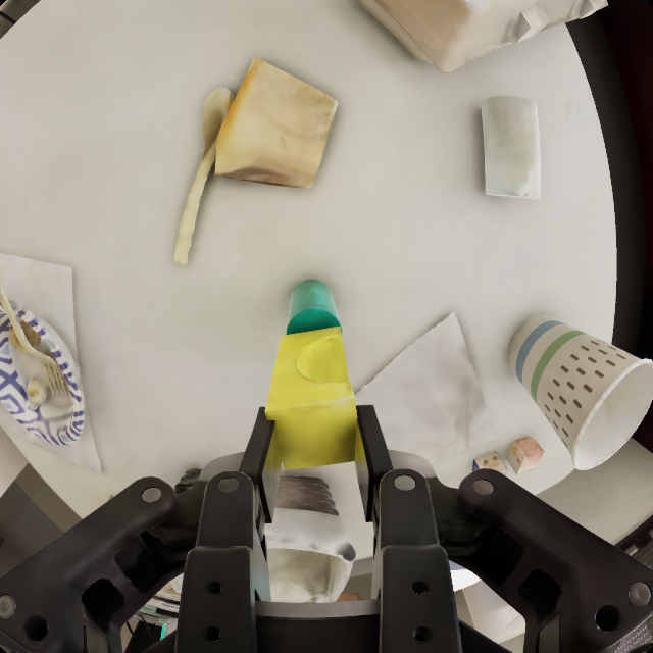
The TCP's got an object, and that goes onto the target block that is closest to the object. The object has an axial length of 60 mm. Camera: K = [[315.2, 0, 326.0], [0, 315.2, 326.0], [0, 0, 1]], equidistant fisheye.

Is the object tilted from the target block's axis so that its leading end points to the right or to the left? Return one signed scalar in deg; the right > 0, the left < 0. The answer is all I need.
1
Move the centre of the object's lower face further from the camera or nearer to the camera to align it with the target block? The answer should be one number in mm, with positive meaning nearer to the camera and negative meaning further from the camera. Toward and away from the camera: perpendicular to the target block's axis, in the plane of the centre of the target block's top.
10.4
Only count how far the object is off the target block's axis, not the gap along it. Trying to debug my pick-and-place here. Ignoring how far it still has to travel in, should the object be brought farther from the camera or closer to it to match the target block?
Closer
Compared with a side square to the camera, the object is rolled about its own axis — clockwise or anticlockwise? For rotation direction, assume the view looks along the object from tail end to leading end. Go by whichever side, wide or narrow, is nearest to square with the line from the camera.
anticlockwise
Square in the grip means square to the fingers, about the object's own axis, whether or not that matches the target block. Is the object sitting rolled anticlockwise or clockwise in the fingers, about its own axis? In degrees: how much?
8 degrees anticlockwise
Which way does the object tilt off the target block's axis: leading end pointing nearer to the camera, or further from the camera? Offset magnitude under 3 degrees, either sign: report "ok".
ok
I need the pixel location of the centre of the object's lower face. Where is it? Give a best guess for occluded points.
(315, 356)
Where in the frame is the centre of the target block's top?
(314, 335)
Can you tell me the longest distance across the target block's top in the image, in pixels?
57
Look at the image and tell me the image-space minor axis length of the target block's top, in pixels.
51
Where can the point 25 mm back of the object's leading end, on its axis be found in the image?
(315, 383)
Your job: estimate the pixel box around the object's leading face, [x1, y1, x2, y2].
[280, 325, 347, 384]
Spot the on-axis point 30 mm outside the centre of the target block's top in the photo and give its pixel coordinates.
(316, 365)
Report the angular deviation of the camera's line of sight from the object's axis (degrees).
28
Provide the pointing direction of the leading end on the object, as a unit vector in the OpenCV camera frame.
[-0.04, -0.38, 0.92]
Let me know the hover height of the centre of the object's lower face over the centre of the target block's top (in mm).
3.0
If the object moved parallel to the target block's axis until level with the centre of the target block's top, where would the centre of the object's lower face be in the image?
(315, 354)
